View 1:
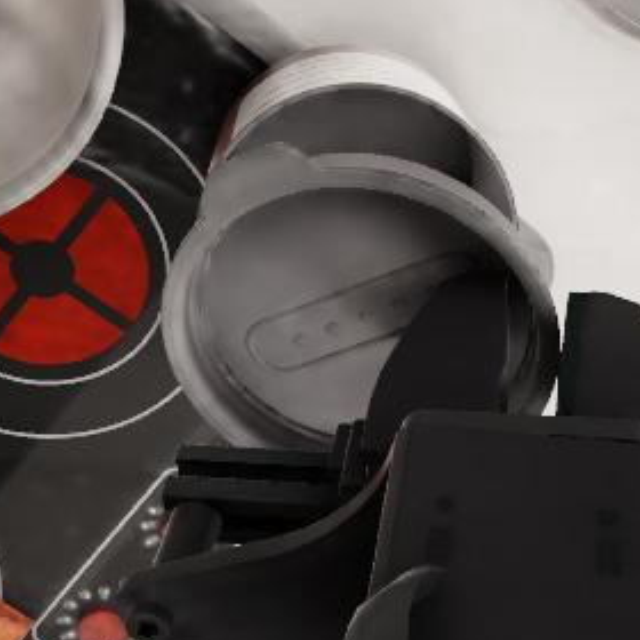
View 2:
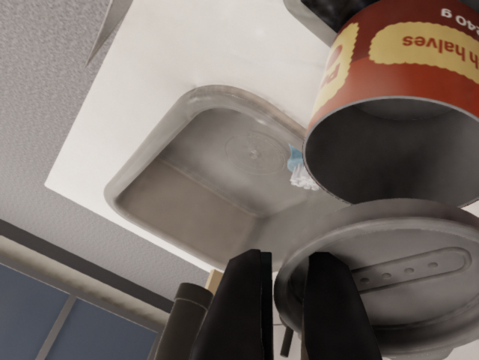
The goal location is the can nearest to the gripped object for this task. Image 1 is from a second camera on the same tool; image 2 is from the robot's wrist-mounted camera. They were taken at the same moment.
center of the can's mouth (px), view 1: (359, 243)
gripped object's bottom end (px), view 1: (367, 311)
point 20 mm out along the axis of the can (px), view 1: (365, 275)
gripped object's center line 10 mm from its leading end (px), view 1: (358, 346)
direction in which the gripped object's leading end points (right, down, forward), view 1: [0.09, -0.56, 0.82]
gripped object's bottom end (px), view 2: (385, 271)
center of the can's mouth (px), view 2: (394, 165)
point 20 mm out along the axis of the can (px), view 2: (388, 214)
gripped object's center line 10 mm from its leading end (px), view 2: (391, 301)
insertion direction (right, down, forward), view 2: [0.29, -0.80, 0.52]
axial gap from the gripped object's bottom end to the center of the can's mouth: 39.6 mm
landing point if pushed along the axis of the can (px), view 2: (396, 166)
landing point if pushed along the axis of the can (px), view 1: (355, 241)
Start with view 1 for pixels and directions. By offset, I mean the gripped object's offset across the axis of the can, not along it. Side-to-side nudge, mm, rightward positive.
0.8 mm
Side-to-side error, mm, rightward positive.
-0.8 mm
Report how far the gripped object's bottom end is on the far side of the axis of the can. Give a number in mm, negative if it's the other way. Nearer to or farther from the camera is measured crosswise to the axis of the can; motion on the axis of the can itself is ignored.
-0.5
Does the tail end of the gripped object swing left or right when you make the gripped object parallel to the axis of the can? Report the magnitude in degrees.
14.0 degrees right
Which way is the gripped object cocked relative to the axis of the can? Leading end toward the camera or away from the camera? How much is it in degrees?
12.4 degrees toward
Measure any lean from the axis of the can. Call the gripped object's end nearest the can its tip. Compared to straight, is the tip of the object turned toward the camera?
Yes
